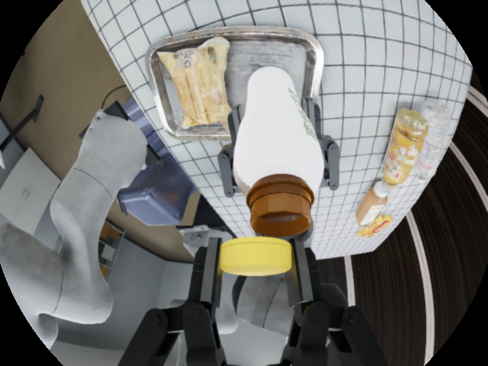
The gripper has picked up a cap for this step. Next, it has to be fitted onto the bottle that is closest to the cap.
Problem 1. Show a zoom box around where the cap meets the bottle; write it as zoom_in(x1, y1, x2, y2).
zoom_in(170, 180, 330, 340)
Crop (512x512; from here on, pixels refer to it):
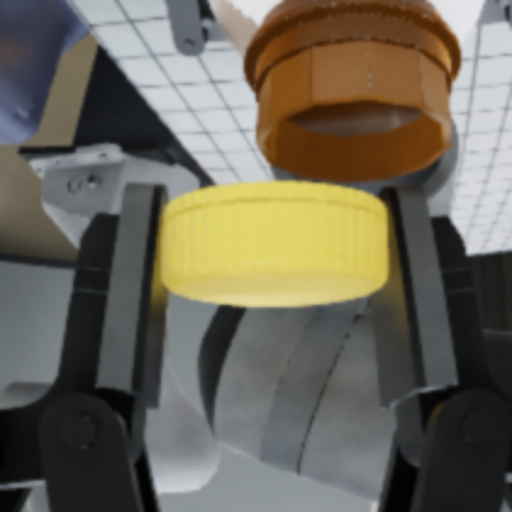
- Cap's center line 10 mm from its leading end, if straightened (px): (271, 271)
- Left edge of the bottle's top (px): (255, 145)
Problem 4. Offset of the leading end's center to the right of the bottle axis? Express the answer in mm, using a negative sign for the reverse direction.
-13.8
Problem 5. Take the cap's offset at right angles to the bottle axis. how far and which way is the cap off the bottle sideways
13.8 mm left
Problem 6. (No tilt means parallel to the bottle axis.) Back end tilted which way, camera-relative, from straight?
Away from the camera.
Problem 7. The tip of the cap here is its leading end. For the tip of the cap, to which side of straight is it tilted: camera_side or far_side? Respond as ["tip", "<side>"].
["tip", "camera_side"]
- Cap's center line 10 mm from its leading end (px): (274, 272)
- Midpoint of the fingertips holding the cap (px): (273, 235)
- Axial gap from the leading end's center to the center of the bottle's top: 9.8 mm
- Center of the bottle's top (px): (355, 146)
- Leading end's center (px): (274, 218)
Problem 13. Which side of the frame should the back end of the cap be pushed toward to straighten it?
Left
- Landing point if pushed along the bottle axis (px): (277, 168)
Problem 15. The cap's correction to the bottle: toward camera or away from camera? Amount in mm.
Toward camera, 9.9 mm.
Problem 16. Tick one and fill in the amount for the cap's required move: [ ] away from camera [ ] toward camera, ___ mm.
Toward camera, 9.9 mm
